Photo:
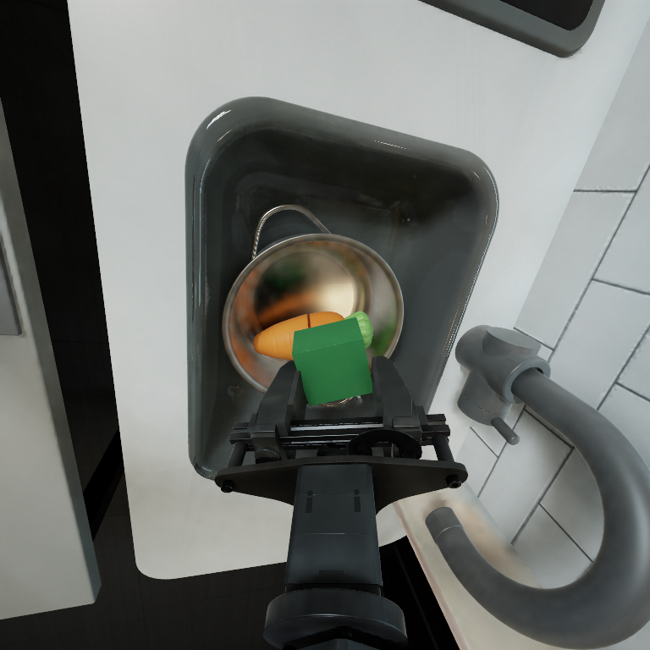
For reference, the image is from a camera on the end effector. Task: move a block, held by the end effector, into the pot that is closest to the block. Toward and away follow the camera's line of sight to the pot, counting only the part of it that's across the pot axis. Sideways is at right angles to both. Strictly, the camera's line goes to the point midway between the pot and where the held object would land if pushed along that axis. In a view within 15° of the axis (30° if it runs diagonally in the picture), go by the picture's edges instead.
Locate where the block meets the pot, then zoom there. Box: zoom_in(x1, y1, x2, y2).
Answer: zoom_in(140, 170, 500, 530)
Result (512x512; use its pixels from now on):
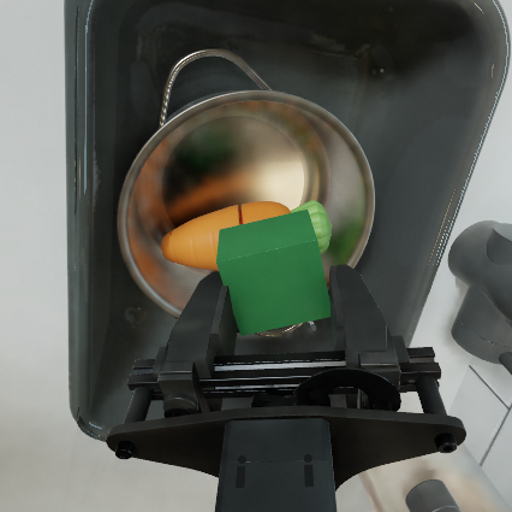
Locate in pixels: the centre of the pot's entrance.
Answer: (255, 226)
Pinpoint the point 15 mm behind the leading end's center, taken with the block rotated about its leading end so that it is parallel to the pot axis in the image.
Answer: (281, 272)
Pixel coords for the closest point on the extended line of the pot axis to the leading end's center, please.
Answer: (263, 241)
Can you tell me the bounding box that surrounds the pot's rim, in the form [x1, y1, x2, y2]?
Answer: [124, 98, 370, 327]
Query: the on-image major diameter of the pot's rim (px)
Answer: 251 px
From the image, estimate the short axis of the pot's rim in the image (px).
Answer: 223 px
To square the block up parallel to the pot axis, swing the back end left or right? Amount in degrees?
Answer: Right, 11 degrees
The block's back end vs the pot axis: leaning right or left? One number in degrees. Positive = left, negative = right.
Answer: 11
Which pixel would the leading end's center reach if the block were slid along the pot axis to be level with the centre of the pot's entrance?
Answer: (264, 238)
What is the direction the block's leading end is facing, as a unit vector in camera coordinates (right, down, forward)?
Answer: [-0.05, -0.45, 0.89]
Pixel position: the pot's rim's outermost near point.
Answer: (196, 112)
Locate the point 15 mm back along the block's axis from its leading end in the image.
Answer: (275, 274)
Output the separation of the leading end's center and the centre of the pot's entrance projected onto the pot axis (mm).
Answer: 16.3 mm
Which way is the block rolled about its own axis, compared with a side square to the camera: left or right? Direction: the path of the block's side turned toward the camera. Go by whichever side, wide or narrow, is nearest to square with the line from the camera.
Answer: Left
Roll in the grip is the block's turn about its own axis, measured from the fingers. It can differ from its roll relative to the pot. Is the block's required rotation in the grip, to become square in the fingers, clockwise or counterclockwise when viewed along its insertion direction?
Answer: Clockwise
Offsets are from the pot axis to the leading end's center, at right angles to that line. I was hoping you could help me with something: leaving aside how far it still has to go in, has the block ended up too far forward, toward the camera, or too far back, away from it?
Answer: back
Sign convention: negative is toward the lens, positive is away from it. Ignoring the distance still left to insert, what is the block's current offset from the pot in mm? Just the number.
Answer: 8.3
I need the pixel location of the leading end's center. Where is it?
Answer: (272, 255)
